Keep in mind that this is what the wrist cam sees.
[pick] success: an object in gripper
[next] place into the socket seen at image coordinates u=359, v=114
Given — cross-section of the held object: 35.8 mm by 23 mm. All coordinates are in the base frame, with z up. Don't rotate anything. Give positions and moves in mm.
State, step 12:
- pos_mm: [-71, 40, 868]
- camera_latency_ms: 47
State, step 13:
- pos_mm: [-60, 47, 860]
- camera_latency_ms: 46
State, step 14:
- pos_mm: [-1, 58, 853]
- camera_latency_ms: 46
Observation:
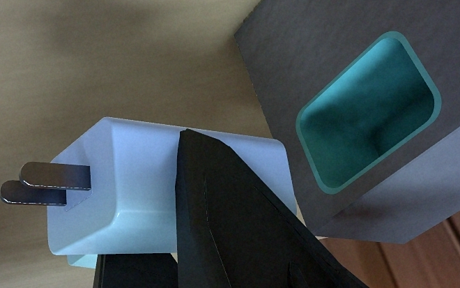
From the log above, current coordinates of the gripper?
[-1, 58, 853]

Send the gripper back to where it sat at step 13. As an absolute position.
[-60, 47, 860]
